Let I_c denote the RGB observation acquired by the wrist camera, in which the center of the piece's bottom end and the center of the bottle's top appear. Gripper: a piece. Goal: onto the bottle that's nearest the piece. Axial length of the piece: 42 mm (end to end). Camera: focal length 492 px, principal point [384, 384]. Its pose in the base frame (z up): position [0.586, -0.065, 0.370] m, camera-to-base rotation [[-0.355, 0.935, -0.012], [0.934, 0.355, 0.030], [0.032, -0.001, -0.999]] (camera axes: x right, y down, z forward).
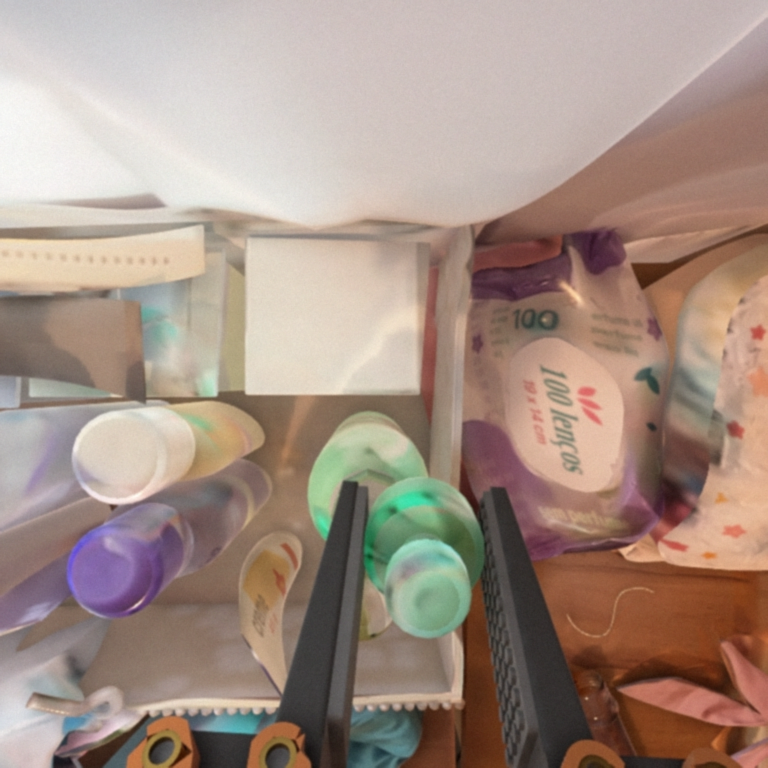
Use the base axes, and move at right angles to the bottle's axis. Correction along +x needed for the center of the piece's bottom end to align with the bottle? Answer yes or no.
Yes

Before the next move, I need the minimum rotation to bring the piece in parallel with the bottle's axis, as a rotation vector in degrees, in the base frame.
[-2, -5, 0]

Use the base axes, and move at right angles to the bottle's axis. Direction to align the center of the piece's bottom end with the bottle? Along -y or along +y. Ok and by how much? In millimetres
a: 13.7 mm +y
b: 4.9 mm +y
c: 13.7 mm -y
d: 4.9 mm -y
c

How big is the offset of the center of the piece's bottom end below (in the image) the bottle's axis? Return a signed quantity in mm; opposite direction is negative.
-2.4

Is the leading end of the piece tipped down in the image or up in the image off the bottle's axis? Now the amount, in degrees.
Up, 4.1°

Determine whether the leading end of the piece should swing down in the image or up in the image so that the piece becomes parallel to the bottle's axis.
Down

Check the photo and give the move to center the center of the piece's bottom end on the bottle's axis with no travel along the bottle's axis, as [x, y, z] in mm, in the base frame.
[7.8, -13.7, 0.0]

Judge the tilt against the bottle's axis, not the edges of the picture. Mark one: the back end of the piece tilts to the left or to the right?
left

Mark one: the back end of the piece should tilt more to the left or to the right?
right
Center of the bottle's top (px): [369, 514]
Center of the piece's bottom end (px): [421, 530]
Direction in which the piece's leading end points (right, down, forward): [0.04, -0.07, 1.00]

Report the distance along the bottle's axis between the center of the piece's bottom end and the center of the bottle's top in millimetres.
Unclear from nearly end-on: about 14 to 33 mm. A side view would settle it.
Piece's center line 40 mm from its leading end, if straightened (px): [440, 584]
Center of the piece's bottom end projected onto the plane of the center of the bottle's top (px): [412, 507]
